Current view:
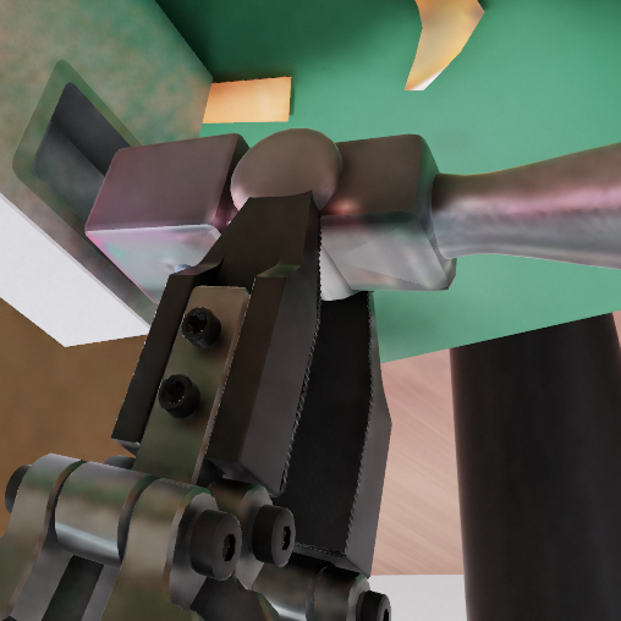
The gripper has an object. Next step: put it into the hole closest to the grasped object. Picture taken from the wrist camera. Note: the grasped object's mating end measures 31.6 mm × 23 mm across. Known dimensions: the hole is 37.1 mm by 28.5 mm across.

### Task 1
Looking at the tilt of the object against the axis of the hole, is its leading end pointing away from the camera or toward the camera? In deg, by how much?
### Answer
2° away

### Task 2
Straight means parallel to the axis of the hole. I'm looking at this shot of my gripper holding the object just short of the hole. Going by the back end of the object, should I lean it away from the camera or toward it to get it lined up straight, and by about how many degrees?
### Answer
Away from the camera, 2°

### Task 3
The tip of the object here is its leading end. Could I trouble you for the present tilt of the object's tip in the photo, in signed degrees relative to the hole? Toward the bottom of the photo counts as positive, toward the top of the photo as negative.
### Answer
-9°

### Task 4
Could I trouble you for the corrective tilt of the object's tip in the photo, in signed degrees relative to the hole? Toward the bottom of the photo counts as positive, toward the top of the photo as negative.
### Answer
+9°

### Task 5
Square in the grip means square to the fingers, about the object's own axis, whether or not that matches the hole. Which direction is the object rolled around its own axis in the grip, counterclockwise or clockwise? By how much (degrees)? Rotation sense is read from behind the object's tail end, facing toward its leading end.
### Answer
1° counterclockwise

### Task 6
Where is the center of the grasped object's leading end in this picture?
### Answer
(134,228)

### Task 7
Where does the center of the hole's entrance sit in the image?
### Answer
(101,173)

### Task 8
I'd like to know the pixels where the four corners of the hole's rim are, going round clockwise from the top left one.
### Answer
(68,77), (158,176), (133,268), (28,169)

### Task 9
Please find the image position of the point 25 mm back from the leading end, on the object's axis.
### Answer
(231,223)

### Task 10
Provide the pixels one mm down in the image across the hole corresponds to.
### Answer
4.3

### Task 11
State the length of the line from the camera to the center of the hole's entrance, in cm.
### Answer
16.7 cm

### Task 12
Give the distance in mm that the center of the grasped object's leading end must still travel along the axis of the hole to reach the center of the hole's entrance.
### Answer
5.6 mm

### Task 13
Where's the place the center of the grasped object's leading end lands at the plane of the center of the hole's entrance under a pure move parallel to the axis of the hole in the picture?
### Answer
(115,233)
